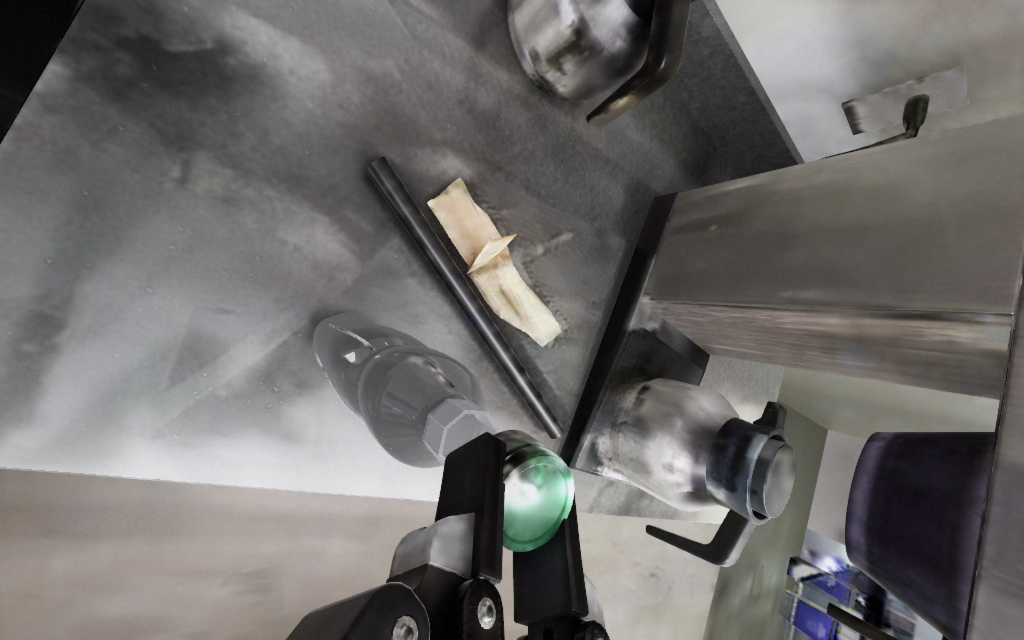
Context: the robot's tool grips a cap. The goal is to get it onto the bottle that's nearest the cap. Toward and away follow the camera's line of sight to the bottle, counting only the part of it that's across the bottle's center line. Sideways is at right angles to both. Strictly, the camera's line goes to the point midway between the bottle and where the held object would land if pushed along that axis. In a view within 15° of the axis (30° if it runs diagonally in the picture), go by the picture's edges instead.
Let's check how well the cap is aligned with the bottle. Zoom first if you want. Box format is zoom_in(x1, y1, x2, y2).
zoom_in(380, 370, 540, 530)
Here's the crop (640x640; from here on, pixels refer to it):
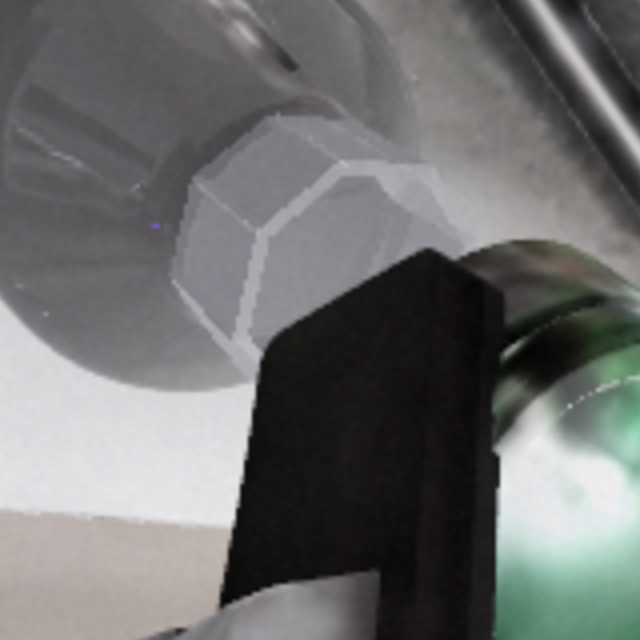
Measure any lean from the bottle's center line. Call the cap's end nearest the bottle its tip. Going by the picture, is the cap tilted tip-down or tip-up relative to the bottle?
tip-up
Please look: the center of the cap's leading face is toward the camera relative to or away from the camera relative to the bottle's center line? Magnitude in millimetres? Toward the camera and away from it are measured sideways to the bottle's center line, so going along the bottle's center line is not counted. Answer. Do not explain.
Away, 9.4 mm
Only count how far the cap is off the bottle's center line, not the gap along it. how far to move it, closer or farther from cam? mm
closer, 9.4 mm
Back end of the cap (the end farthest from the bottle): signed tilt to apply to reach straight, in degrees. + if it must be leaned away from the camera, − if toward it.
4°
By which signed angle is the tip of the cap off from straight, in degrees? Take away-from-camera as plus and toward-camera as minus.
+4°
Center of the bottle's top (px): [361, 288]
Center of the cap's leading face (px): [499, 411]
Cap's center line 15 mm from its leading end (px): [587, 500]
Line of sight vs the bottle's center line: 35 degrees
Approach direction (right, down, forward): [-0.55, -0.08, 0.83]
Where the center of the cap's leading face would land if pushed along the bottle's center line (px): [419, 345]
